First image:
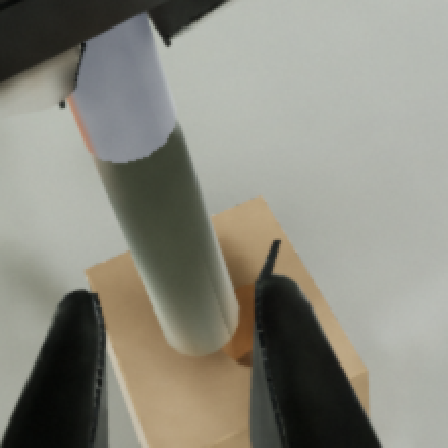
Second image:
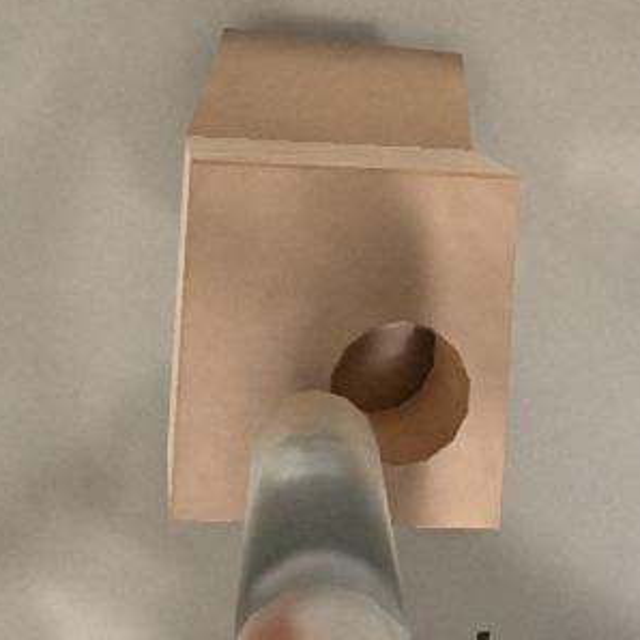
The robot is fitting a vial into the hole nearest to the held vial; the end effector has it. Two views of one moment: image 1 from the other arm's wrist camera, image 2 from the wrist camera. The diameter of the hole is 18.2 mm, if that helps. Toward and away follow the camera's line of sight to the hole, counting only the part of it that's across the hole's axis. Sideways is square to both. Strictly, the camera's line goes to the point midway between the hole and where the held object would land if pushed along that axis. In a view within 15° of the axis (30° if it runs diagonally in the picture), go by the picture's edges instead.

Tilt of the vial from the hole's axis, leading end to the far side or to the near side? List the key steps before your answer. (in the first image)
If it were straight, the vial would be seen about 34° from end-on
It's seen about 33° from end-on
Its tail end leans 34 - 33 = 1° to the near side, so its leading end points to the far side
=> Far side

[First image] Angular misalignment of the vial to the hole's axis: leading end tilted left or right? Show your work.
Leading end at [201, 320]
50 mm back along its center line: [135, 140]
If it were straight, that would be at [165, 126]
The difference has a component of 30.9 px left
At about 6.45 px/mm, that's 30.9 / 6.45 = 4.8 mm
Its tail end leans asin(4.8 / 50) = 6° that way, so its leading end points right
=> Right

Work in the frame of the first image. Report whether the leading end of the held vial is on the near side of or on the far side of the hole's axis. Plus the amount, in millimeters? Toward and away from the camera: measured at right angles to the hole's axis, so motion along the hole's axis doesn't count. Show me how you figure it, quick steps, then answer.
The first image: leading end at [201, 320], hole at [260, 323]
The second image: leading end at [314, 451], hole at [399, 393]
Let g be the gap along the axis, d the offset away from the first image's camera, and s the offset to the right in the first image
s ≈ -10.9 mm
In the first image it looks 1.7 mm out along the axis: 0.55 g + 0.84 d + 0.04 s = 1.7
In the second image it looks 0.3 mm out along the axis: 0.32 g - 0.61 d + 0.73 s = 0.3
Solving: g = 13.6 mm, d = -6.4 mm
=> Near side, 6.4 mm

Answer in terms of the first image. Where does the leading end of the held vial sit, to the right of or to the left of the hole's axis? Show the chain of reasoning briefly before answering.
Leading end at [201, 320], hole at [260, 323]
Gap along the axis ≈ 13.7 mm
Pushed straight in, it lands at [209, 363]
Its miss has a component of 56.5 px left
Scale that way ≈ 5.18 px/mm
Offset = 56.5 / 5.18 = 10.9 mm
=> Left
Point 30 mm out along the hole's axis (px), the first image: [246, 223]
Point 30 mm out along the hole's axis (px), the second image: [449, 477]
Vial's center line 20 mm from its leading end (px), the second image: [316, 516]
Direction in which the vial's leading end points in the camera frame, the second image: [0.03, 0.02, 1.00]
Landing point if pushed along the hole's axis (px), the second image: [302, 415]
